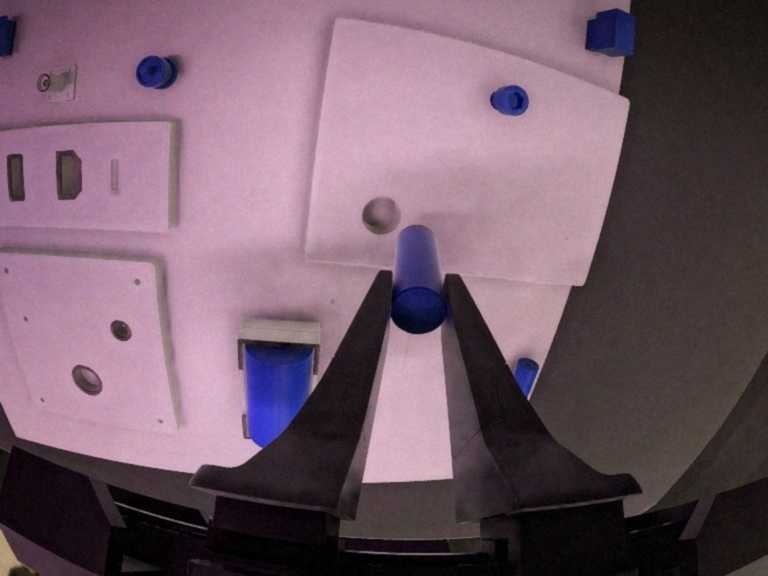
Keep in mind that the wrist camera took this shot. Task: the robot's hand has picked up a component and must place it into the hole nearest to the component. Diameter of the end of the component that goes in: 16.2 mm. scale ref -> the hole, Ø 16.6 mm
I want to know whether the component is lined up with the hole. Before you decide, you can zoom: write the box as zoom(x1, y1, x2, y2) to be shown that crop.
zoom(310, 100, 520, 310)
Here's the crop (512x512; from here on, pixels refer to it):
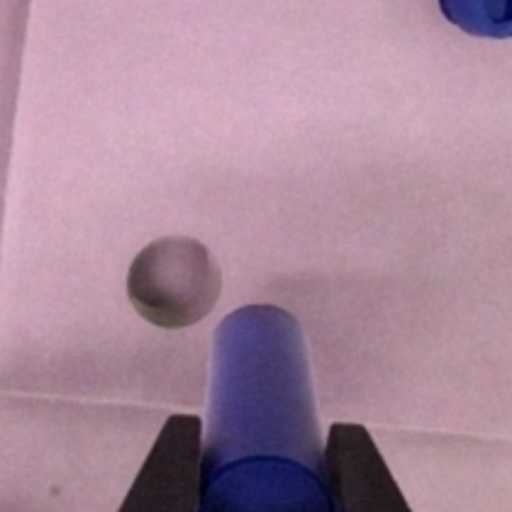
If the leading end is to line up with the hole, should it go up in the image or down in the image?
Up
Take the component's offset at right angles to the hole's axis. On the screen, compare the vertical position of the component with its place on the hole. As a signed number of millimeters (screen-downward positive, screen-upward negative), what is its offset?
+7 mm
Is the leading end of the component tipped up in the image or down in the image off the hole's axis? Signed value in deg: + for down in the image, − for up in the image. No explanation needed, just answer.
-5
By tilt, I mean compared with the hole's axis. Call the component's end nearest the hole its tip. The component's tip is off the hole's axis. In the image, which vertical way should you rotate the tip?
Down
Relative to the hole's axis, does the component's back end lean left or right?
Left
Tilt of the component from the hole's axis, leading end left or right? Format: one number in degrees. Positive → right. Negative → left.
13
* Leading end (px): (259, 349)
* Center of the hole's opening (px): (175, 282)
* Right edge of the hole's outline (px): (222, 280)
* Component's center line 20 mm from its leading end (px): (260, 403)
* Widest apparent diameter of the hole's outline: 95 px
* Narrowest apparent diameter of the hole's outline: 90 px
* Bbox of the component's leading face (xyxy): [210, 303, 309, 394]
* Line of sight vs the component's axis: 23°
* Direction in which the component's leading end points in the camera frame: [0.07, -0.49, 0.87]
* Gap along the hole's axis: 20 mm
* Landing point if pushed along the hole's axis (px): (234, 315)
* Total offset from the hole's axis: 13 mm
